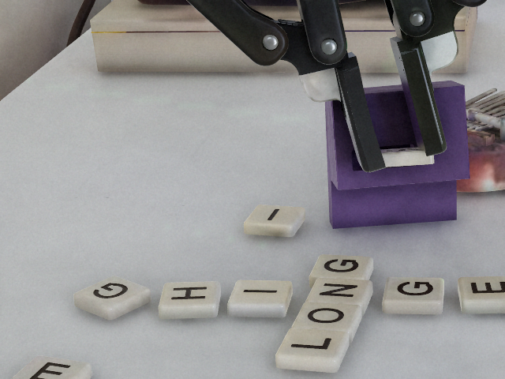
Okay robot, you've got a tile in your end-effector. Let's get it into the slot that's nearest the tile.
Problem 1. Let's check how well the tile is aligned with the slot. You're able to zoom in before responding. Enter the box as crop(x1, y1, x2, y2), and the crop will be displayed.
crop(290, 40, 470, 220)
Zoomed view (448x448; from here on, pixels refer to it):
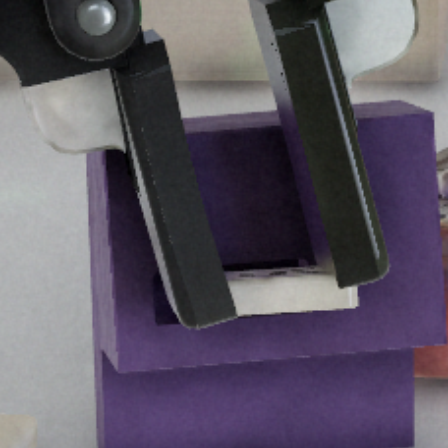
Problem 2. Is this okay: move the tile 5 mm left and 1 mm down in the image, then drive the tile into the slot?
No. Tilt the tile's tail end 2.2 degrees right and 3.0 degrees down in the image, pivoting on its leading end. Then make that move, and guide it straight in.
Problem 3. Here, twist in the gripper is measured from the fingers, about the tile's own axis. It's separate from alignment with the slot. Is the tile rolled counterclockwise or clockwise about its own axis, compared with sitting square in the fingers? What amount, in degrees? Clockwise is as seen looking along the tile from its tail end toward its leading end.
12.5 degrees clockwise
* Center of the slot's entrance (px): [232, 291]
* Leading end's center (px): [272, 285]
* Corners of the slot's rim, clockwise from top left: [151, 271], [309, 257], [313, 312], [155, 325]
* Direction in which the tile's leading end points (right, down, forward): [0.00, -0.09, 1.00]
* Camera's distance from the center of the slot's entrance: 49.5 cm
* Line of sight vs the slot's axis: 10.0 degrees
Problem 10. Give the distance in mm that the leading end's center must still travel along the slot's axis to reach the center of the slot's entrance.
Hard to tell from nearly end-on: roughly 0 to 9 mm. A side view would help.
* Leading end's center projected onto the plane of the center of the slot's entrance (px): [270, 283]
